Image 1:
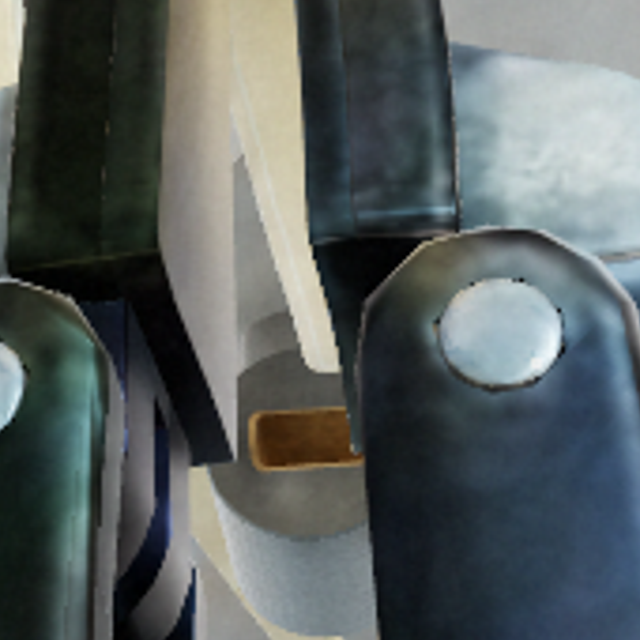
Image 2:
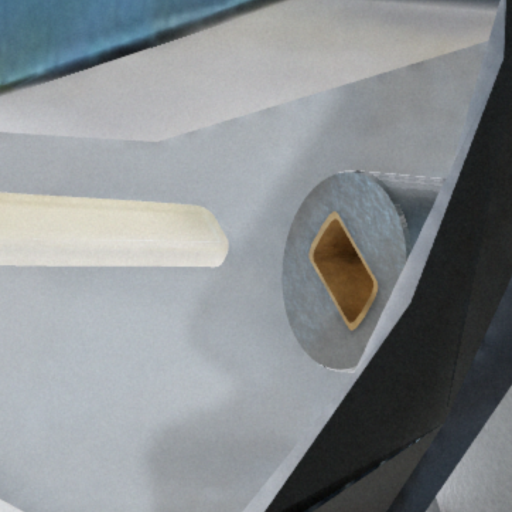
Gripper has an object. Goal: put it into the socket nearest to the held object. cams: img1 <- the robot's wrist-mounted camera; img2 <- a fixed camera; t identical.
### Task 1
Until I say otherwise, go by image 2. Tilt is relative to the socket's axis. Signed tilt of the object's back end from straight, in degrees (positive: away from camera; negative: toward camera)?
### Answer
-2°
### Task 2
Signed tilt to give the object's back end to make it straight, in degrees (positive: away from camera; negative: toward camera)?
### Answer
+2°
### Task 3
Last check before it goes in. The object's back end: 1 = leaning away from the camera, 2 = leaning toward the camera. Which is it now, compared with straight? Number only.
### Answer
2
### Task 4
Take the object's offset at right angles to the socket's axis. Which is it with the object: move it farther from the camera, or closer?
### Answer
Move it closer to the camera, 3 mm.
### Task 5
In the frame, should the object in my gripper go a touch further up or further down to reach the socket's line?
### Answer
down
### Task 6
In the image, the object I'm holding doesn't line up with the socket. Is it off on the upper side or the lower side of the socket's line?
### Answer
upper
